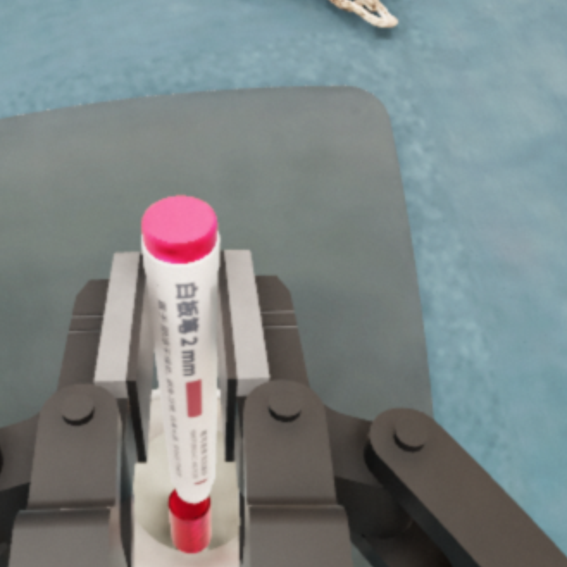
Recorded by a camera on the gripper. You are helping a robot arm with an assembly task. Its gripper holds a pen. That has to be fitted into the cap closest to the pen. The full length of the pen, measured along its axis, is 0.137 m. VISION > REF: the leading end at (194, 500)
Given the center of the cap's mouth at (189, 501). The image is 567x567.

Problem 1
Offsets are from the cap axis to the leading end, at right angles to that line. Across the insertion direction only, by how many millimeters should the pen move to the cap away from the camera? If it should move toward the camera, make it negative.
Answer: +1.6 mm
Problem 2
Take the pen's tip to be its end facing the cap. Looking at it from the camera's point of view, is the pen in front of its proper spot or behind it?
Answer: front
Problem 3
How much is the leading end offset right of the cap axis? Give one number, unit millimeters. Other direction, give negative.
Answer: 1.8
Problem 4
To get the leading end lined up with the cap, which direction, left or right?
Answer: left
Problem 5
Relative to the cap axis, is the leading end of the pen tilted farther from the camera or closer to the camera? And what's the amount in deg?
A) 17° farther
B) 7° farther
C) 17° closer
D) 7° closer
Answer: B
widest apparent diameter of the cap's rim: 37 px
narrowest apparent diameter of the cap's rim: 33 px
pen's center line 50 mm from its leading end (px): (191, 438)
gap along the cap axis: 4.1 mm
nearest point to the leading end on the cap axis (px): (188, 496)
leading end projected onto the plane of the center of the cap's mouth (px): (194, 505)
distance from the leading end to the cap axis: 2.5 mm
